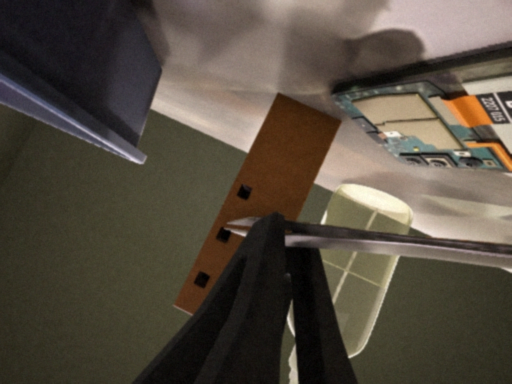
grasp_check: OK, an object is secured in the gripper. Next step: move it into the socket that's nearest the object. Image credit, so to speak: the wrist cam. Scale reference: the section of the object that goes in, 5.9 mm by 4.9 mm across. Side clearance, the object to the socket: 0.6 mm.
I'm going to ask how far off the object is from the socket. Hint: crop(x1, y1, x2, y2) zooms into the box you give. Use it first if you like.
crop(160, 170, 260, 270)
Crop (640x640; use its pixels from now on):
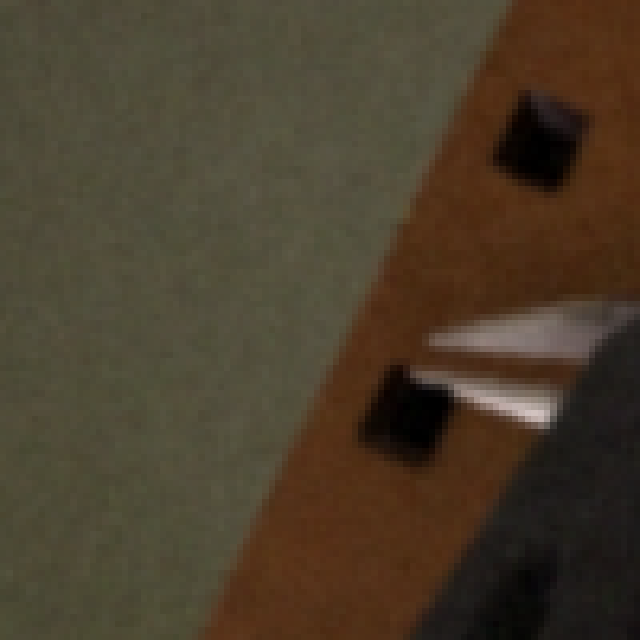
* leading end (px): [419, 357]
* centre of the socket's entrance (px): [406, 416]
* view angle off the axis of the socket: 6.2°
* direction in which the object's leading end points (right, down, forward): [-0.38, 0.07, 0.92]
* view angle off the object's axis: 17.0°
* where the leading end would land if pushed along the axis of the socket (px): [420, 357]
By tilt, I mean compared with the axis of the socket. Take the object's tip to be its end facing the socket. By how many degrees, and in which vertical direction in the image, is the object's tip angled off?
2.6° up
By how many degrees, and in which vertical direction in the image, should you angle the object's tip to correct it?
2.6° down
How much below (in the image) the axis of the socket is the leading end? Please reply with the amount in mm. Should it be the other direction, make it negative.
-4.7
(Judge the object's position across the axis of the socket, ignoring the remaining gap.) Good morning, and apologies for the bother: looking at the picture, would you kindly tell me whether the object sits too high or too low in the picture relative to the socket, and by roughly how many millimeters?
Too high, by 4.7 mm
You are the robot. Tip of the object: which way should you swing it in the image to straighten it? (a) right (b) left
a
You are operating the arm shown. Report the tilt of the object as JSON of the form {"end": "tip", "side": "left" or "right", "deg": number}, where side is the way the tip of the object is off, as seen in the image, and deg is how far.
{"end": "tip", "side": "left", "deg": 22.7}
